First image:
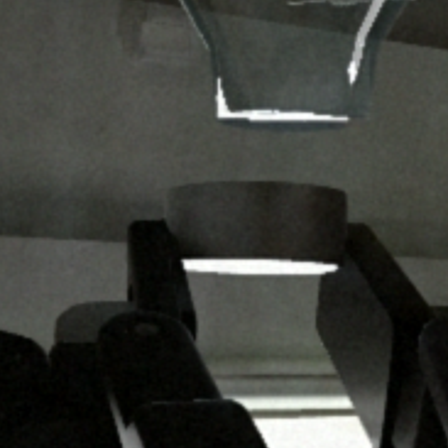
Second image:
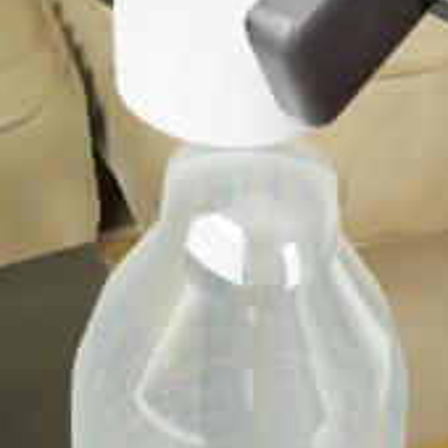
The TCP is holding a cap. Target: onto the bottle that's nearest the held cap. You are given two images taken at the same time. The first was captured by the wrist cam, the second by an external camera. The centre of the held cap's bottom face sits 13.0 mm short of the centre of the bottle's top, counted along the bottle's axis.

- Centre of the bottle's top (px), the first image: (291, 120)
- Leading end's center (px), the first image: (254, 195)
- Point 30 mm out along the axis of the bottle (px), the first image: (290, 299)
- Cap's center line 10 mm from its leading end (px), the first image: (254, 255)
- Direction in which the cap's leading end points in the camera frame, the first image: [0.04, -0.98, 0.18]
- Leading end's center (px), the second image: (225, 84)
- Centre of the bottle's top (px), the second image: (252, 178)
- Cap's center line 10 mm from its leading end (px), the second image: (229, 20)
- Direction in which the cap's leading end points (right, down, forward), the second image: [-0.20, 0.69, 0.69]
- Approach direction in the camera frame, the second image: [-0.17, 0.66, 0.73]
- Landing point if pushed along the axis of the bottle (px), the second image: (224, 156)
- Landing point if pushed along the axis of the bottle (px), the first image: (255, 118)

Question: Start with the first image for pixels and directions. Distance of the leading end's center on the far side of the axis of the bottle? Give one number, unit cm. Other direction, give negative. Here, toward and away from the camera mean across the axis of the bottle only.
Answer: -0.2

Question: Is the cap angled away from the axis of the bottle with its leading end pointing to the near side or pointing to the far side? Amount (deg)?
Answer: Far side, 3°

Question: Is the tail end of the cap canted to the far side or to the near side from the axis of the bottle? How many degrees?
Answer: Near side, 3°

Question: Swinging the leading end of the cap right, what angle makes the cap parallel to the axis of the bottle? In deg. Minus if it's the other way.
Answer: 0

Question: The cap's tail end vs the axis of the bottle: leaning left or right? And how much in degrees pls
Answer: 0°

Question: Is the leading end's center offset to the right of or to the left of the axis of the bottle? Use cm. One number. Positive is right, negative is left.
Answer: -0.6

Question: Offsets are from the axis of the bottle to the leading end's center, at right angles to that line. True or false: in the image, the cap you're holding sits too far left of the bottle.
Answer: True
